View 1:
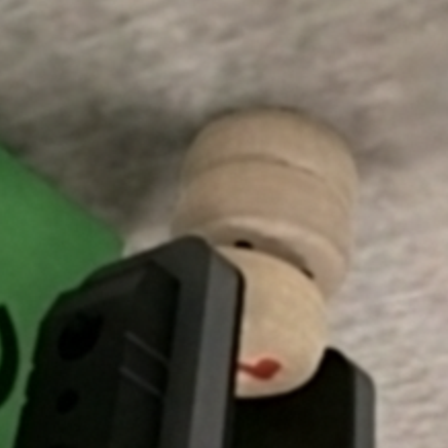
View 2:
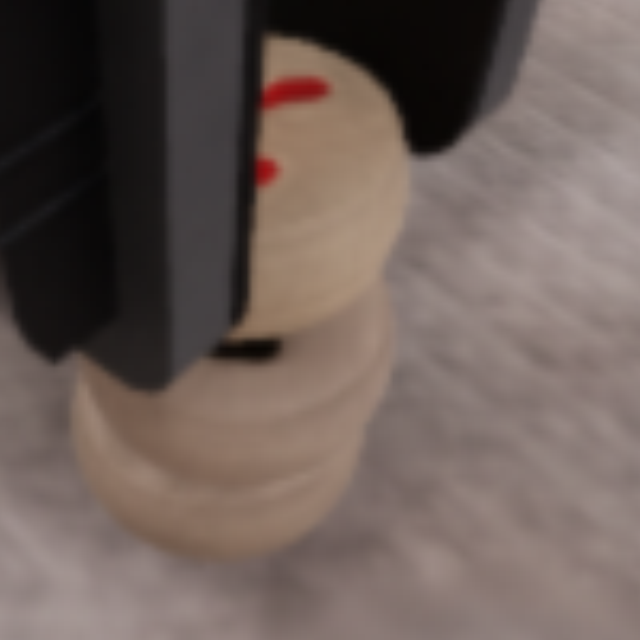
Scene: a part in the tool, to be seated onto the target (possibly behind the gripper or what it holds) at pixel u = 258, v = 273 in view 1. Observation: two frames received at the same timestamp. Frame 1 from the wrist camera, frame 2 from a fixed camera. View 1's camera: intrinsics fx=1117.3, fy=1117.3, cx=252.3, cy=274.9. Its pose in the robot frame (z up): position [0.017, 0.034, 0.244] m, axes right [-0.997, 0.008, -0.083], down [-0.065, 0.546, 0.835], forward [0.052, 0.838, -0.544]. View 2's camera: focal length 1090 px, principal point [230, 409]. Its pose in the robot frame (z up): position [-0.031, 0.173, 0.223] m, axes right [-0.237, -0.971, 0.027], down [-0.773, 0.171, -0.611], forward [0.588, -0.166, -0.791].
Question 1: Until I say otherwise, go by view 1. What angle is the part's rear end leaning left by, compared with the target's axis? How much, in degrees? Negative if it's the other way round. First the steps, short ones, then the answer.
Leading end at [235, 290]
10 mm back along its center line: [224, 358]
If it were straight, that would be at [228, 357]
The difference has a component of 3.9 px left
At about 7.94 px/mm, that's 3.9 / 7.94 = 0.5 mm
Its rear end leans asin(0.5 / 10) = 3° that way, so its leading end points right
So: 3
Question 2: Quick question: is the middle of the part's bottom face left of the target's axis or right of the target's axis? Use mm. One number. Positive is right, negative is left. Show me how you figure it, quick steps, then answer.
Leading end at [235, 290], target at [258, 273]
Gap along the axis ≈ 3.0 mm
Pushed straight on, it lands at [237, 271]
Its miss has a component of 21.1 px left
Scale that way ≈ 7.57 px/mm
Offset = 21.1 / 7.57 = 2.8 mm
So: -2.8
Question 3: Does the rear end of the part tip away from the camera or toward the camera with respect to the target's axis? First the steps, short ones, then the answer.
If it were straight, the part would be seen about 58° from end-on
It's seen about 61° from end-on
Its rear end leans 61 - 58 = 3° away from the camera, so its leading end points toward the camera
So: Away
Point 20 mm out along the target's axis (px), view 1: [245, 410]
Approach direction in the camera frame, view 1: [0.08, -0.84, 0.54]
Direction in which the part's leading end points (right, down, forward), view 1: [0.13, -0.85, 0.50]
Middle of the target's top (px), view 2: [238, 289]
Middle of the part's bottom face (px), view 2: [232, 234]
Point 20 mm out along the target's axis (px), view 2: [249, 58]
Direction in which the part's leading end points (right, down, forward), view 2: [0.03, 0.64, 0.77]
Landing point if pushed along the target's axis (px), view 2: [231, 263]
